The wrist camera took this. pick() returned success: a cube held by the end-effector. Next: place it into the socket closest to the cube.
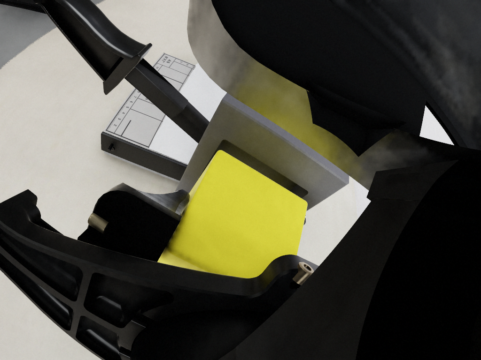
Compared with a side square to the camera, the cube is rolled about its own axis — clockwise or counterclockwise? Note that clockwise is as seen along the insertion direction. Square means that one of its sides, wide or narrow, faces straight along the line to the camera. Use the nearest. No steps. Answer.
clockwise
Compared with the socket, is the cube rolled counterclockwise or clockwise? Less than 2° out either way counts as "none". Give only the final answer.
none
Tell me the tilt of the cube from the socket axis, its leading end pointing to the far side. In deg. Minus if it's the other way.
-3
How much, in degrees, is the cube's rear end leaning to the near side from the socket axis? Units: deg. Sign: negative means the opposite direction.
-3
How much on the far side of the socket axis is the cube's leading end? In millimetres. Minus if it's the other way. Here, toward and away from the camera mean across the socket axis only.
-3.6
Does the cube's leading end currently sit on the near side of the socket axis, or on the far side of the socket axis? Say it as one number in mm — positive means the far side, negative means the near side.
-3.6
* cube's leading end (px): (243, 196)
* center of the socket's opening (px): (245, 190)
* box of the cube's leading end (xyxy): [189, 147, 309, 230]
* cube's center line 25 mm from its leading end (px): (230, 229)
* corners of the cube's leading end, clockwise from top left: (220, 147), (309, 201), (258, 230), (189, 192)
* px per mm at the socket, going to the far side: 0.9
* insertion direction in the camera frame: [0.31, -0.72, 0.63]
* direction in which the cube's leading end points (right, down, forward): [0.31, -0.75, 0.58]
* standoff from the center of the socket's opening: 8.2 mm
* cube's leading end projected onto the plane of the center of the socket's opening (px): (246, 187)
